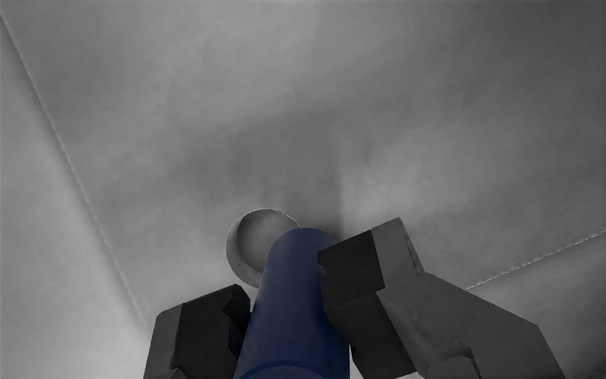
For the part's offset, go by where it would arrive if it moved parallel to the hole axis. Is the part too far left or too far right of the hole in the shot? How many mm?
Right, 9 mm

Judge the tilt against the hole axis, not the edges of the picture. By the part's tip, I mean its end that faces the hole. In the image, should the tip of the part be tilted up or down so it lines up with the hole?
down

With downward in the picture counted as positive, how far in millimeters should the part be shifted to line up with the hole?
-2 mm

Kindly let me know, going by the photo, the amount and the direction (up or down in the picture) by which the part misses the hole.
Down, 2 mm
